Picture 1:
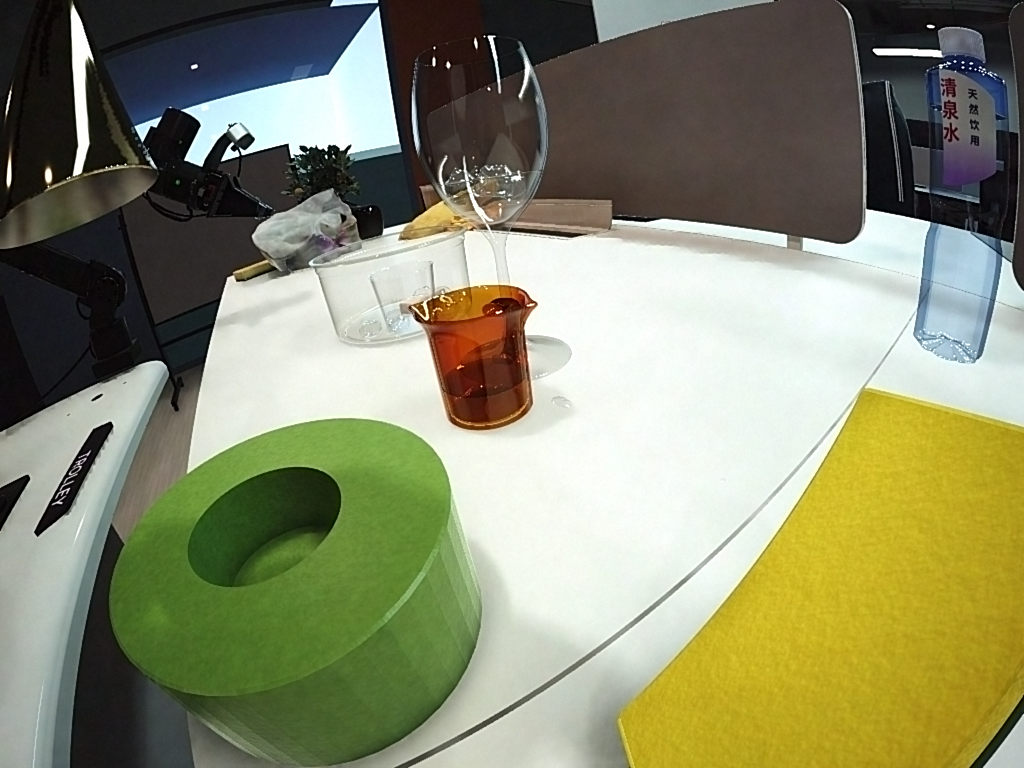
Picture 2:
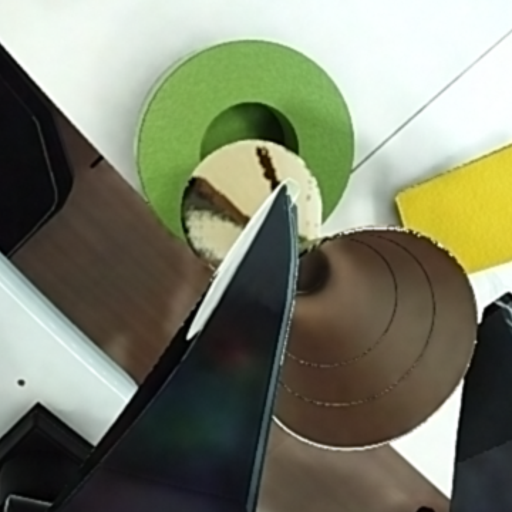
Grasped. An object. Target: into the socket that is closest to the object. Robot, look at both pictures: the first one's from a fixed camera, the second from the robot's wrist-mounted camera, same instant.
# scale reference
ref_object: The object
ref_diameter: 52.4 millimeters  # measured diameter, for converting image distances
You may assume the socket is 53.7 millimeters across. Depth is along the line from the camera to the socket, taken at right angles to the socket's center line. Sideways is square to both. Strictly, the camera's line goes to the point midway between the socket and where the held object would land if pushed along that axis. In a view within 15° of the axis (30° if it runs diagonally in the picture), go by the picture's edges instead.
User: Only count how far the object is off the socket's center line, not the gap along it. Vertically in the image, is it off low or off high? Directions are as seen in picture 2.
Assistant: Low

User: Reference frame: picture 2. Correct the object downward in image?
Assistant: No

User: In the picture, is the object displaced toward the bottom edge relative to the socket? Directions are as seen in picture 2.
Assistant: Yes

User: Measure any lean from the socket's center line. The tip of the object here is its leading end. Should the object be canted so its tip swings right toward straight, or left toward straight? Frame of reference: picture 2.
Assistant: Left

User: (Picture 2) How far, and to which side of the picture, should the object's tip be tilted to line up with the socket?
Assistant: 3° to the left

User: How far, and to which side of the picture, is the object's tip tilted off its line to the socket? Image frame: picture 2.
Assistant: 3° to the right

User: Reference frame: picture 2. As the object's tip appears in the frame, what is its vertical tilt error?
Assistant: Tip tilted down

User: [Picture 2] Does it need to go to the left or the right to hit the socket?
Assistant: right

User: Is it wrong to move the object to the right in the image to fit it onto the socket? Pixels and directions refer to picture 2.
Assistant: No
